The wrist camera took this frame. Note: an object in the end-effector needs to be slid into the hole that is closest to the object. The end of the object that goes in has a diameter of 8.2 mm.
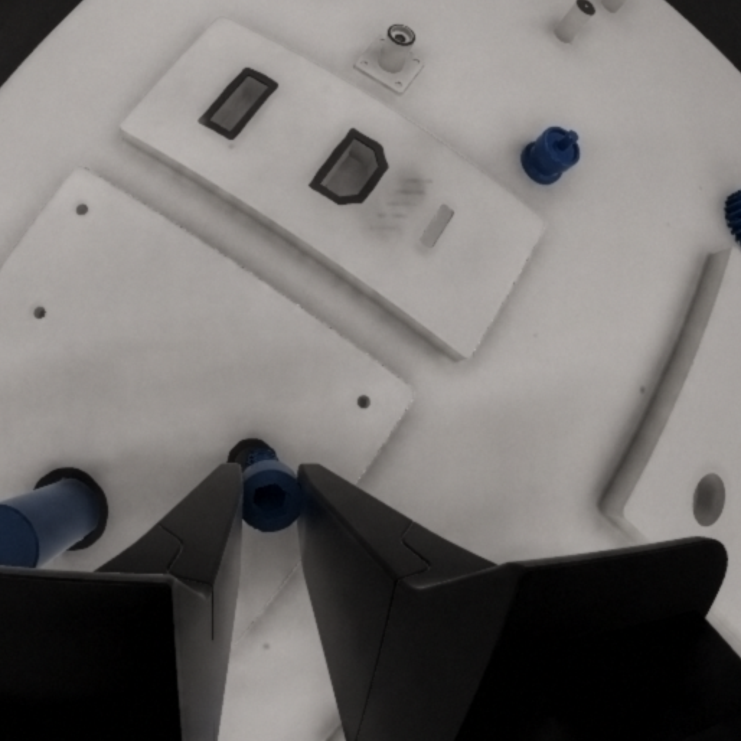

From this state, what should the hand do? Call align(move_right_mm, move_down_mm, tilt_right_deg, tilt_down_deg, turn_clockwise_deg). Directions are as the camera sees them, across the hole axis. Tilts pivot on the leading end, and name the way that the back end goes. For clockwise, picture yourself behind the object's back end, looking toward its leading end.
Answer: align(-2.2, 0.4, -2, -10, 0)

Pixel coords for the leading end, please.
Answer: [261, 464]

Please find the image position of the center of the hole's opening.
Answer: [252, 464]

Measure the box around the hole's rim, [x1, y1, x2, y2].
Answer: [234, 446, 270, 481]

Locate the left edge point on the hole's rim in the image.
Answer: [234, 464]

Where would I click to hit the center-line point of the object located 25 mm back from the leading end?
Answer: [268, 496]

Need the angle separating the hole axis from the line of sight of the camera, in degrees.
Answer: 4.7 degrees

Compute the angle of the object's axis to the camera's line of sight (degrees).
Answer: 15.1 degrees

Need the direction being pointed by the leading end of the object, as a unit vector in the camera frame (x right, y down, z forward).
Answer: [0.00, -0.15, 0.99]

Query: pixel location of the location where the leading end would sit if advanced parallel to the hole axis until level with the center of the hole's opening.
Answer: [261, 462]
